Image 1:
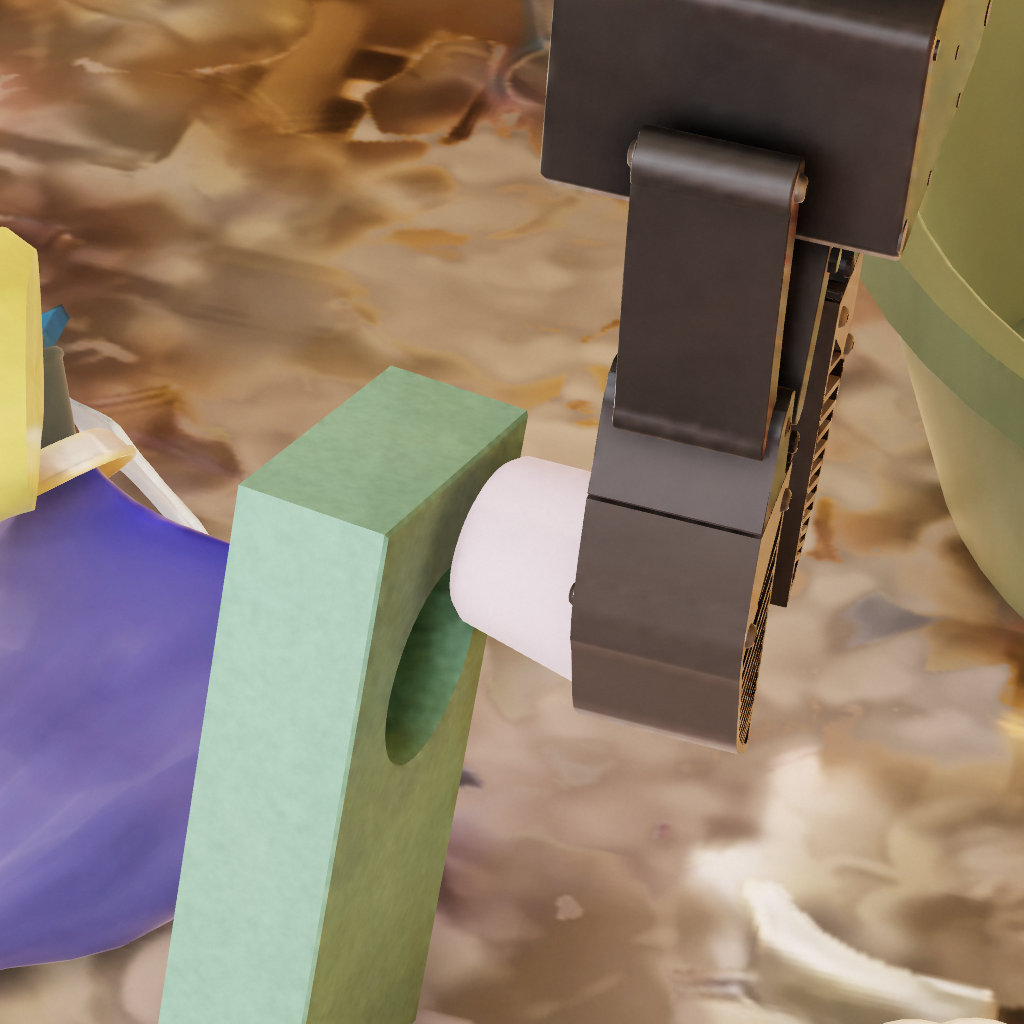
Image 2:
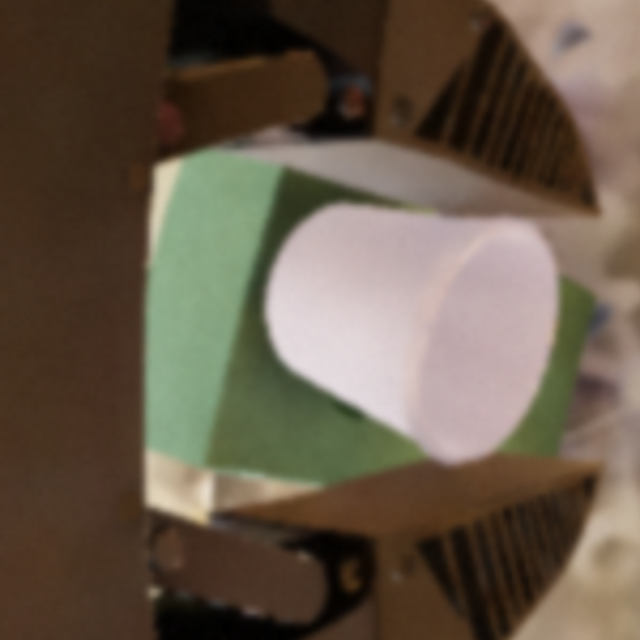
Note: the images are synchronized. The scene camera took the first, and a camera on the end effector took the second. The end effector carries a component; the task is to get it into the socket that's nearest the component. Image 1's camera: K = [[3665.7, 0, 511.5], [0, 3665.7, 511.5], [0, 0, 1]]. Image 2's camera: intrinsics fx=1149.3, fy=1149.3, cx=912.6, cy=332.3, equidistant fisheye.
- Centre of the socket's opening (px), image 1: (432, 663)
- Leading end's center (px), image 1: (489, 535)
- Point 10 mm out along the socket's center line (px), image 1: (484, 681)
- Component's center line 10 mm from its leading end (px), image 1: (541, 556)
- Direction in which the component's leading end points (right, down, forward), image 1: [-0.87, -0.34, 0.34]
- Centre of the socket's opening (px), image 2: (377, 324)
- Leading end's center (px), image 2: (321, 287)
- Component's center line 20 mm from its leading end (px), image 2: (407, 316)
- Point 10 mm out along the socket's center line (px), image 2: (417, 333)
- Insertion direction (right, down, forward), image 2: [-0.97, -0.18, 0.19]
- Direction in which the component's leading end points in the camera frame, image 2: [-0.95, -0.26, 0.19]
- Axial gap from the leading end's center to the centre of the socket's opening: 5 mm
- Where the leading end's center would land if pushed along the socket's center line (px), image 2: (299, 282)
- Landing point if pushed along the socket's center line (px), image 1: (461, 526)
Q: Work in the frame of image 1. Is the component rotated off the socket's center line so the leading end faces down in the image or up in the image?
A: Up
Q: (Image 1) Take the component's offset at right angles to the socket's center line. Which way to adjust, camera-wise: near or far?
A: Far.
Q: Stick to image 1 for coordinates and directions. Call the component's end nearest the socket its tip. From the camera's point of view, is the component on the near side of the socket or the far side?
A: The near side.
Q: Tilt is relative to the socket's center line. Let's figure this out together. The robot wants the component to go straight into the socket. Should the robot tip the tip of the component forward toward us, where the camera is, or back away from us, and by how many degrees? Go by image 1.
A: Forward toward us, 4 degrees.
